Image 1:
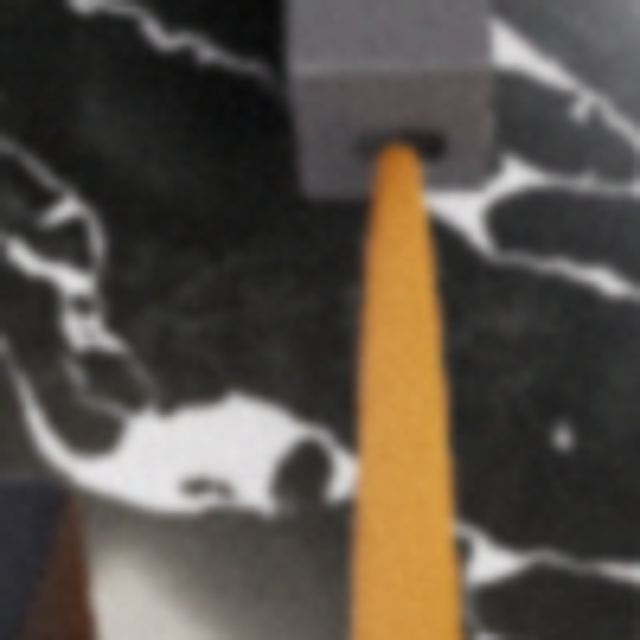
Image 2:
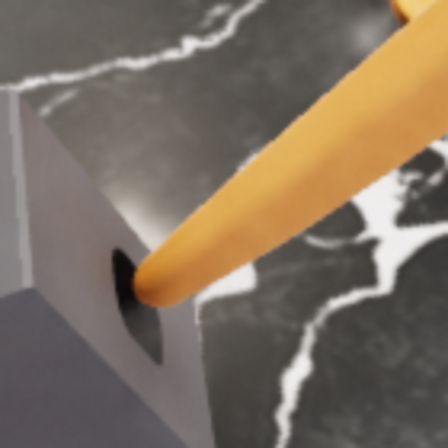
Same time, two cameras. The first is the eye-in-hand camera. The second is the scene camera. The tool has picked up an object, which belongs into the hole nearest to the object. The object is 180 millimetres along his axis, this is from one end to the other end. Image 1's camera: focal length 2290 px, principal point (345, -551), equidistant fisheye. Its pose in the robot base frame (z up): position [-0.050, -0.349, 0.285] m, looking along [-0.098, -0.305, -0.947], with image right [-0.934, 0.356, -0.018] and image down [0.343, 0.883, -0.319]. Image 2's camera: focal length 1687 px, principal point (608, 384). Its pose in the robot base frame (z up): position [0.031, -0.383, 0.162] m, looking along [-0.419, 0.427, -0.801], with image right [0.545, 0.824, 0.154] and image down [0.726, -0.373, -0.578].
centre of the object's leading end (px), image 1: (397, 150)
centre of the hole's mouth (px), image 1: (400, 147)
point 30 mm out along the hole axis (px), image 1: (410, 424)
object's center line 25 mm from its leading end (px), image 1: (400, 327)
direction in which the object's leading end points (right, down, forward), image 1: [0.01, -0.42, 0.91]
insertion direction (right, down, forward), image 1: [-0.02, -0.75, 0.66]
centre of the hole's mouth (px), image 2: (139, 306)
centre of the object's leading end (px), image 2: (141, 296)
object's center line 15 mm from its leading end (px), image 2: (268, 198)
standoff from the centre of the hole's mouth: 0.9 mm
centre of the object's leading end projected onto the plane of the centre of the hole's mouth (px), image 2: (131, 300)
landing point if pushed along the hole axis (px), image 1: (397, 142)
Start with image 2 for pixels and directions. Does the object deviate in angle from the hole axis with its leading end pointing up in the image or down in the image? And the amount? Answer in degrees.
15° down
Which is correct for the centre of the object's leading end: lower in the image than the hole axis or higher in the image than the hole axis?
higher
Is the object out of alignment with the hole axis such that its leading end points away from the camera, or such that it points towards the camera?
away
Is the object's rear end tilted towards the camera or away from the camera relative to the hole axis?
towards
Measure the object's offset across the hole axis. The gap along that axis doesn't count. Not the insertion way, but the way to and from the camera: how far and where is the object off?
1.3 mm too close to the camera
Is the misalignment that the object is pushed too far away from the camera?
No
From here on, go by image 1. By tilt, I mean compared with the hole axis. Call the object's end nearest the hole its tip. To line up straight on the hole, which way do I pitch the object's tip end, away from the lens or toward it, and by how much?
Toward the lens, 24°
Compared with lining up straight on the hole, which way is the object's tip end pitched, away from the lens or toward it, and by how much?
Away from the lens, 24°
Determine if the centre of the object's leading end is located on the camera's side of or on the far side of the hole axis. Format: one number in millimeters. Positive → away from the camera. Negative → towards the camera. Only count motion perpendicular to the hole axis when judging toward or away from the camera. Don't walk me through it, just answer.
-1.5
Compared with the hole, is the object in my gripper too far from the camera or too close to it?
It's too close to the camera.
